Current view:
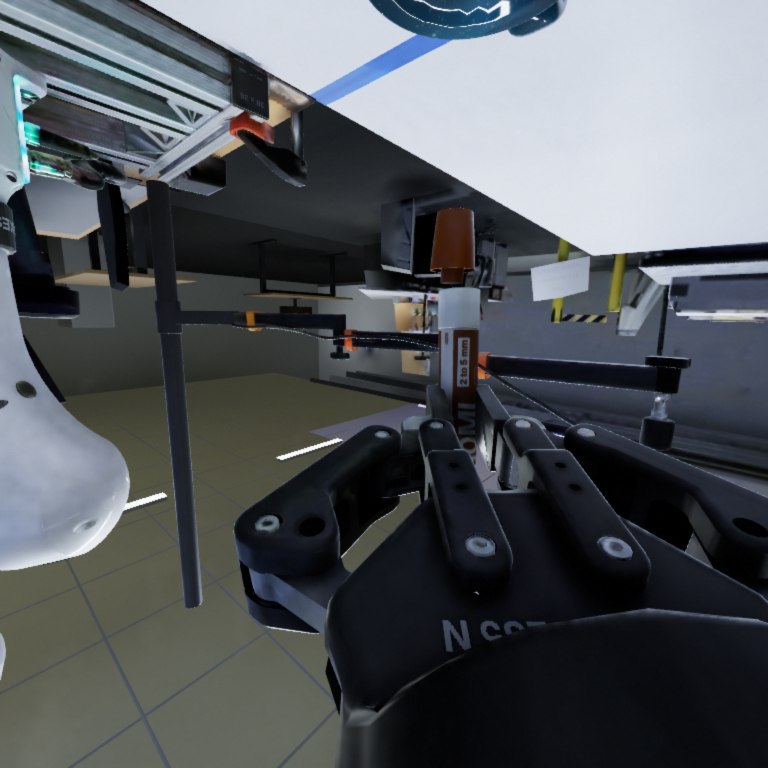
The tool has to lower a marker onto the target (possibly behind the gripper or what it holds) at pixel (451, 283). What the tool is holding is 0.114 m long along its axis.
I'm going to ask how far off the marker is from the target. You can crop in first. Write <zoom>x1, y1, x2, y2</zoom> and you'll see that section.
<zoom>410, 270, 520, 380</zoom>
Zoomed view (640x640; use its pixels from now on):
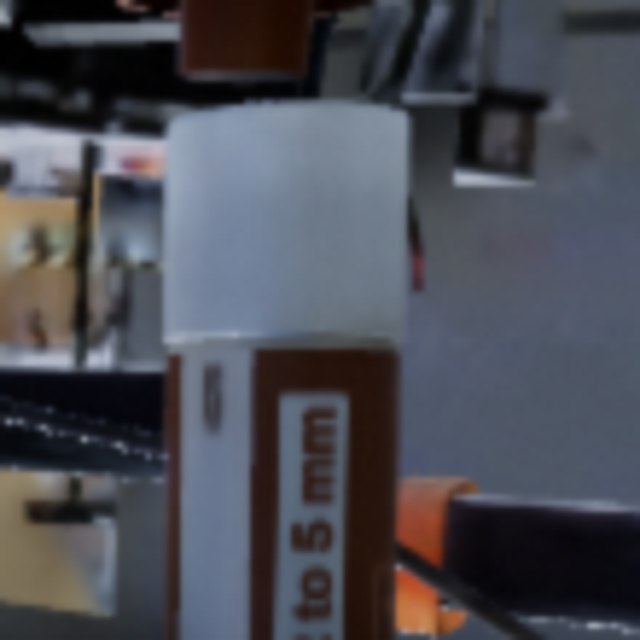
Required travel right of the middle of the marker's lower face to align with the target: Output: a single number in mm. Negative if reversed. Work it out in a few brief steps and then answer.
Leading end at (286, 119), target at (242, 76)
Gap along the axis ≈ 2.7 mm
Pushed straight on, it lands at (288, 82)
Its miss has a component of 46.3 px right
Scale that way ≈ 13.8 px/mm
Offset = 46.3 / 13.8 = 3.4 mm
=> -3.4
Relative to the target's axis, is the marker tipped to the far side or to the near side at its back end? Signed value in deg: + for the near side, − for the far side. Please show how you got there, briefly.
If it were straight, the marker would be seen about 86° from end-on
It's seen about 81° from end-on
Its back end leans 86 - 81 = 5° to the near side, so its leading end points to the far side
=> 5
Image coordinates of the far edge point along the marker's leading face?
(284, 137)
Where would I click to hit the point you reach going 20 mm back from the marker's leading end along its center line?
(282, 388)
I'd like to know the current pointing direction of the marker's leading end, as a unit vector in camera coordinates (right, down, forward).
[0.00, -1.00, -0.09]
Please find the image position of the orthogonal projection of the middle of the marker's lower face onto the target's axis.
(240, 114)
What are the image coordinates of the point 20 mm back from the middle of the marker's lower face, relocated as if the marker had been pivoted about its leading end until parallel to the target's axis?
(272, 388)
